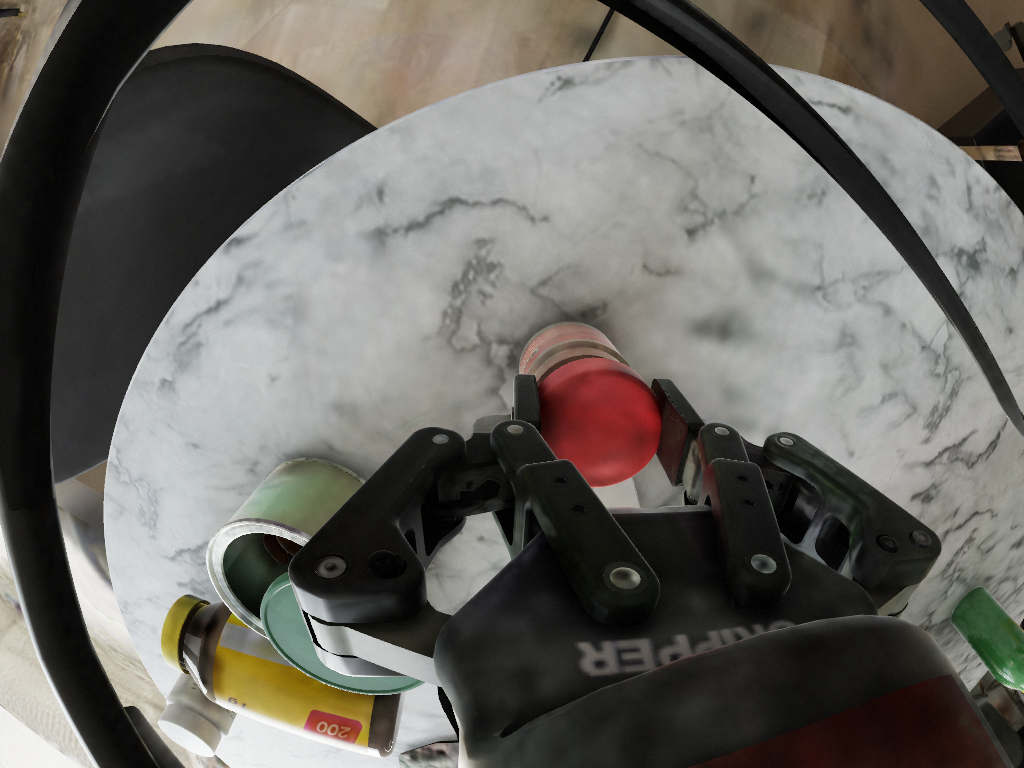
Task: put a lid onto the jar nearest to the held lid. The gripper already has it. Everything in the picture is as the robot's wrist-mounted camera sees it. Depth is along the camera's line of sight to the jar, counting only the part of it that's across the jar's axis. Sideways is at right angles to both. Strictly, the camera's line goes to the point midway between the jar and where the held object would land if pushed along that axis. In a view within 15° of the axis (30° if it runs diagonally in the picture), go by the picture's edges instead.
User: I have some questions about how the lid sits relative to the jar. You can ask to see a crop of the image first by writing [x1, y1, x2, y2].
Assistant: [530, 290, 740, 500]
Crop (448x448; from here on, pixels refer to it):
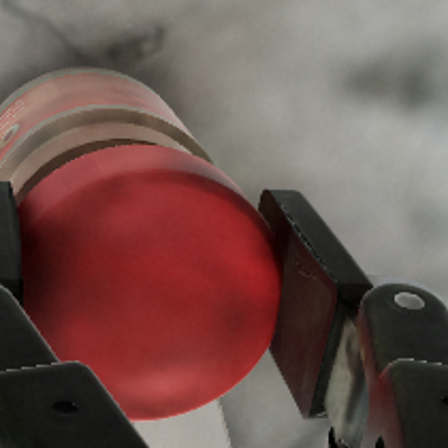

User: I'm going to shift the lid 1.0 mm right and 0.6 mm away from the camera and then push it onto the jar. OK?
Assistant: No. That move goes the wrong way. Swing the lid's rear end 4° towards the camera, pivoting on its leading end. Shift the lid 1.0 mm left and 0.6 mm away from the camera. Then guide it straight on.

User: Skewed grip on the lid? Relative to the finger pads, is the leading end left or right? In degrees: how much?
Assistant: 1° left
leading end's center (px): (133, 271)
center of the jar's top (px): (119, 252)
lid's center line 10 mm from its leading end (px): (144, 301)
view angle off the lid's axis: 29°
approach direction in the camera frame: [0.02, -0.33, 0.94]

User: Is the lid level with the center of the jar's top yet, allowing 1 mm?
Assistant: no
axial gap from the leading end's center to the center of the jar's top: 10.5 mm
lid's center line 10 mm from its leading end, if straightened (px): (141, 297)
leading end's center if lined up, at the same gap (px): (128, 276)
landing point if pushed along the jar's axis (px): (124, 247)
